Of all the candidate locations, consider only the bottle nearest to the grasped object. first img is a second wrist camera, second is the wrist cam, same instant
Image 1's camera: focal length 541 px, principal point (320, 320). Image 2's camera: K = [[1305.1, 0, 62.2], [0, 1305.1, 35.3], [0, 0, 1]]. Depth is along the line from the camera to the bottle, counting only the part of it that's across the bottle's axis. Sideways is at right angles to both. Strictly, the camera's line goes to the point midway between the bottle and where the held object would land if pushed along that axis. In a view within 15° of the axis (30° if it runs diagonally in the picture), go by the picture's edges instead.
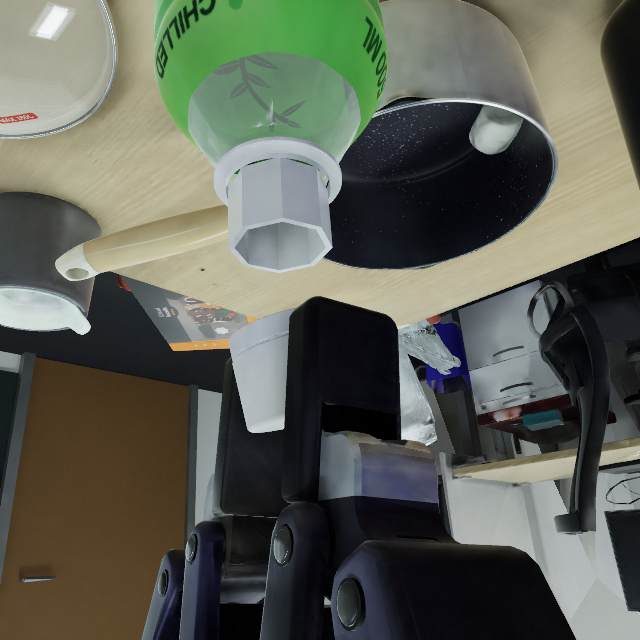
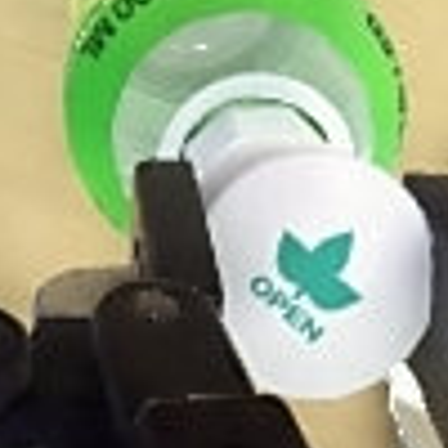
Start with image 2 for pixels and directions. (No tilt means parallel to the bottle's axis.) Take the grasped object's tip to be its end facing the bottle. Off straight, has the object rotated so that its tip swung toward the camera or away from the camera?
Away from the camera
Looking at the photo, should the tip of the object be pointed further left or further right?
It should be pointed further right.
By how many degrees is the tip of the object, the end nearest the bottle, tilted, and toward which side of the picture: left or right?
6.6° to the left
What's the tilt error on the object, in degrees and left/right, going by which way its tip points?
6.6° left
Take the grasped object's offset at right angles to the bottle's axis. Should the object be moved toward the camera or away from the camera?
away from the camera
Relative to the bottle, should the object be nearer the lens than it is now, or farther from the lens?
Farther
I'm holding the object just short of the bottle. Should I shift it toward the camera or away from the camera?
I should shift it away from the camera.
